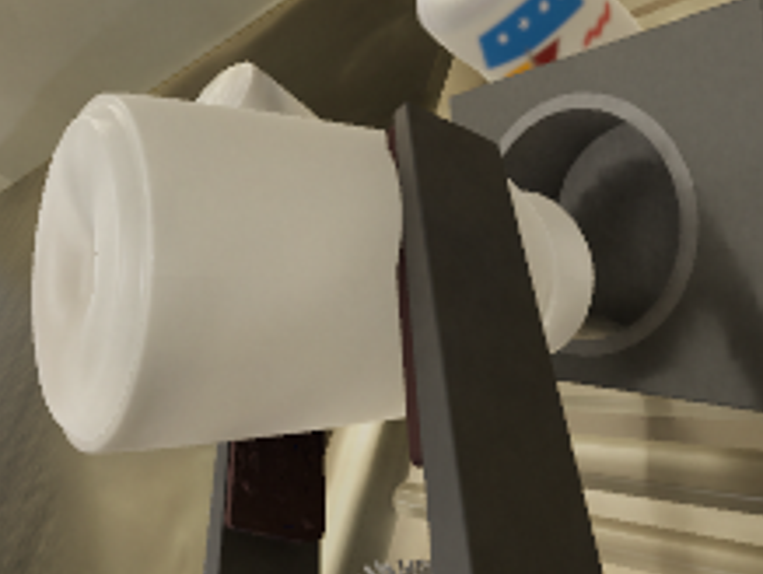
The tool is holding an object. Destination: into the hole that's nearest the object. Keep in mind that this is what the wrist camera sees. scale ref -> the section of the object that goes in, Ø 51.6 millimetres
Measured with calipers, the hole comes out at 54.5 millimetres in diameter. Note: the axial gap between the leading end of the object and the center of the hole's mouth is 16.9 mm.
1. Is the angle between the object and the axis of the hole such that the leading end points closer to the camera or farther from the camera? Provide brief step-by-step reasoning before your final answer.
If it were straight, the object would be seen about 43° from end-on
It's seen about 39° from end-on
Its tail end leans 43 - 39 = 4° closer to the camera, so its leading end points farther from the camera
=> Farther
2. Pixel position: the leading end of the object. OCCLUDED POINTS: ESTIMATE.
(521, 274)
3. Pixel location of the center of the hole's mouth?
(569, 222)
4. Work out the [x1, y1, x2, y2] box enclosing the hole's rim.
[485, 108, 680, 338]
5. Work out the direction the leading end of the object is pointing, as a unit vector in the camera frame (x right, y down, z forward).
[0.84, 0.08, 0.54]
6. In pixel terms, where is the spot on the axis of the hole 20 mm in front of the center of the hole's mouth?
(508, 220)
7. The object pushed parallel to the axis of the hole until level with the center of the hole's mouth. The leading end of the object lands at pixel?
(573, 273)
